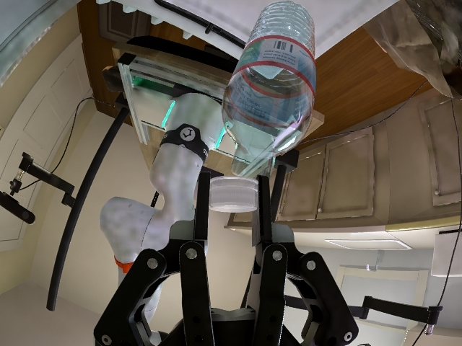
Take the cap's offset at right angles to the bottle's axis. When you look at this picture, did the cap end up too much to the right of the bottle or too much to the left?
left
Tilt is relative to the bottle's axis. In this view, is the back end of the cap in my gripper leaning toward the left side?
No
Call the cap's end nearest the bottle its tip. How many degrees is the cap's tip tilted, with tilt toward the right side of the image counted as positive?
-15.2°
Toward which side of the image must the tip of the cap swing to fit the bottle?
Right
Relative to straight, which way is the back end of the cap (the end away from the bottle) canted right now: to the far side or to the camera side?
Far side
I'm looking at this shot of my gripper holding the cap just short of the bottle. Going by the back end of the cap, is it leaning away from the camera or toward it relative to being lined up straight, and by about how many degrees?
Away from the camera, 3.0°
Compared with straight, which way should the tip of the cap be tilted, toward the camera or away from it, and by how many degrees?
Away from the camera, 3.0°
